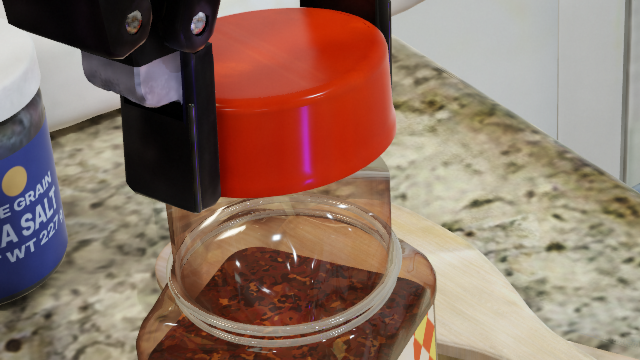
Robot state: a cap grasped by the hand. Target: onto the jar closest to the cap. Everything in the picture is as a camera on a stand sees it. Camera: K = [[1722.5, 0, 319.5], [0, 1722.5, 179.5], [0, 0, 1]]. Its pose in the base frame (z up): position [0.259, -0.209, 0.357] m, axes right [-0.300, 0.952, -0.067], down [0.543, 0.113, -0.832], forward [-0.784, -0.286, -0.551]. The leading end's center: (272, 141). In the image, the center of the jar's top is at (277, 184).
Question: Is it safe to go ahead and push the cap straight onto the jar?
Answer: No. Swing the cap's back end 7.6 degrees toward the camera, pivoting on its leading end. Move the cap 7.9 mm toward the camera. Then push it straight on.

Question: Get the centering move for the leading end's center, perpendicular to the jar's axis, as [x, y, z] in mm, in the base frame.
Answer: [7.3, 3.1, 0.0]

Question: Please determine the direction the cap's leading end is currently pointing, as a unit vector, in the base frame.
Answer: [0.11, 0.07, -0.99]

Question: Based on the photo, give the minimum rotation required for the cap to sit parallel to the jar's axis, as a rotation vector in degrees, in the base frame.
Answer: [-4, 7, 0]

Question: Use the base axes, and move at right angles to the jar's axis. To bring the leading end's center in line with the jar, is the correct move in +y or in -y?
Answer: +y

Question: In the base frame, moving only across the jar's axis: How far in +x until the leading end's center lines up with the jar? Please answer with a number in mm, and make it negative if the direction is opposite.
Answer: 7.3

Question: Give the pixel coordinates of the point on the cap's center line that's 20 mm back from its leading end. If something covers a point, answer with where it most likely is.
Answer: (262, 59)

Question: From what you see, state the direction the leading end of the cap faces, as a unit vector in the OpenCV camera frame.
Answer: [0.10, 0.89, 0.44]

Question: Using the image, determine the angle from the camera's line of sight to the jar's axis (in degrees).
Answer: 56.6 degrees

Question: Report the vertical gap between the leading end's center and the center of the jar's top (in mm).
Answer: 6.3 mm

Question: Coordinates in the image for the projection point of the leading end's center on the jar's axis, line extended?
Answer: (274, 160)

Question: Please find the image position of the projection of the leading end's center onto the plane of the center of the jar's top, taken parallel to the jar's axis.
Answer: (274, 165)
